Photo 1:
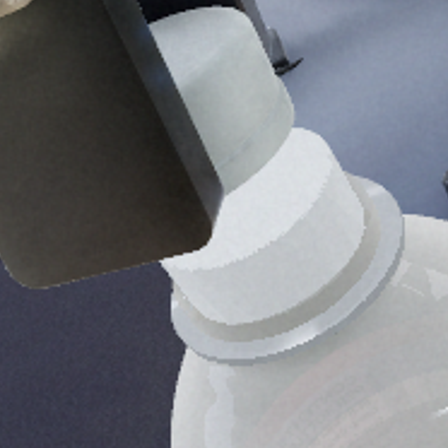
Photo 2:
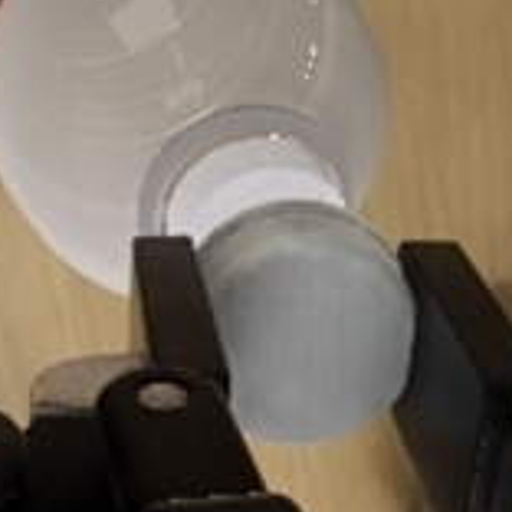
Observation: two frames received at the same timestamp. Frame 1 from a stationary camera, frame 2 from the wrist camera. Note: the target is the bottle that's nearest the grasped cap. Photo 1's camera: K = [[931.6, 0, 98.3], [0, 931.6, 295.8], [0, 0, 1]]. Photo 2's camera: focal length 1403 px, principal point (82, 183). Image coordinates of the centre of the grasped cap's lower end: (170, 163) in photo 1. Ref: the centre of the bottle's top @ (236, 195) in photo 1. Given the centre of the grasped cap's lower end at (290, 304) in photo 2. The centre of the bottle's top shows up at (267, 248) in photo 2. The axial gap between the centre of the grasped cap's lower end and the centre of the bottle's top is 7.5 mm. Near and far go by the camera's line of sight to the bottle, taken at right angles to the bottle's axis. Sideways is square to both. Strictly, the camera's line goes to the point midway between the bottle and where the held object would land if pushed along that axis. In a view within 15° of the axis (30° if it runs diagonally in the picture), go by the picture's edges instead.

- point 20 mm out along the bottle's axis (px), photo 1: (143, 51)
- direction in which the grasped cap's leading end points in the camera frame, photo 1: [0.46, 0.76, 0.46]
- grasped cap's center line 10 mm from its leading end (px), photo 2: (303, 342)
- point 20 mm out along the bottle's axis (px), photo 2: (314, 330)
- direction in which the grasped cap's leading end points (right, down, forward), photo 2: [-0.02, -0.37, 0.93]
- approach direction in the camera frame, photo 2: [-0.14, -0.42, 0.89]
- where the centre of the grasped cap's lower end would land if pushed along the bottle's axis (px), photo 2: (273, 275)
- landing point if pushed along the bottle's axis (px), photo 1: (204, 212)

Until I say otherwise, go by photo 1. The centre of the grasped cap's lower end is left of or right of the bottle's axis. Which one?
left

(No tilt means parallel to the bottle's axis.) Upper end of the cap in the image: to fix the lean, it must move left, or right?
left

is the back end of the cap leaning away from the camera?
yes

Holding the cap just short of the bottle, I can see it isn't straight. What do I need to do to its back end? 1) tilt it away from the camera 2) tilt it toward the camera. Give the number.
2

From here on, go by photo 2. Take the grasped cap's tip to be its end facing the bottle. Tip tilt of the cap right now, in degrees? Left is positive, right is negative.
-5°

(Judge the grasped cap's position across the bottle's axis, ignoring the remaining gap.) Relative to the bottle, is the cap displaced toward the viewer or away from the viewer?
Away from the viewer

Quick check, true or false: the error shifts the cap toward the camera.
False
